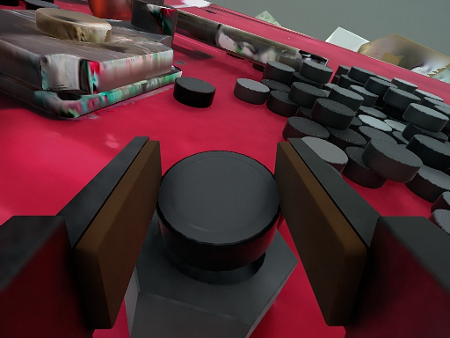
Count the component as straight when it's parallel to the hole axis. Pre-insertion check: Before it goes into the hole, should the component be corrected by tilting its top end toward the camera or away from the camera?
Its top end should be tilted 14° away from the camera.
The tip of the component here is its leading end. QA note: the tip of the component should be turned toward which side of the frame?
Left
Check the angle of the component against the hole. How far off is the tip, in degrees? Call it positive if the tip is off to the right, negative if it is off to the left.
+10°
